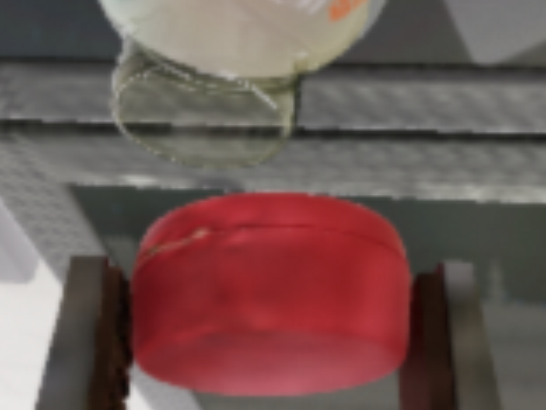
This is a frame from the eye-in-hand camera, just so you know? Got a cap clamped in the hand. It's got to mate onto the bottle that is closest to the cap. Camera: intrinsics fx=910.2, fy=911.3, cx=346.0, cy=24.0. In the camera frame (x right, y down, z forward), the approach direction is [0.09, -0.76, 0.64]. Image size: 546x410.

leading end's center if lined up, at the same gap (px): (173, 239)
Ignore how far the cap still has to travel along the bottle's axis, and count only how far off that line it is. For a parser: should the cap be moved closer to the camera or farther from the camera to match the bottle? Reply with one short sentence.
It should be moved farther from the camera.
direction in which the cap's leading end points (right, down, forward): [-0.03, -0.82, 0.57]
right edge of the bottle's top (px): (289, 138)
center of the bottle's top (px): (200, 122)
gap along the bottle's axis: 21 mm
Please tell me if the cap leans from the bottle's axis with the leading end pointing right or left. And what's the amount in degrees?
left, 8°
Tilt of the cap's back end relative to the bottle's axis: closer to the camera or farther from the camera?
farther
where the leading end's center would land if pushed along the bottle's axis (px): (291, 120)
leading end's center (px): (273, 240)
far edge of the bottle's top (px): (194, 167)
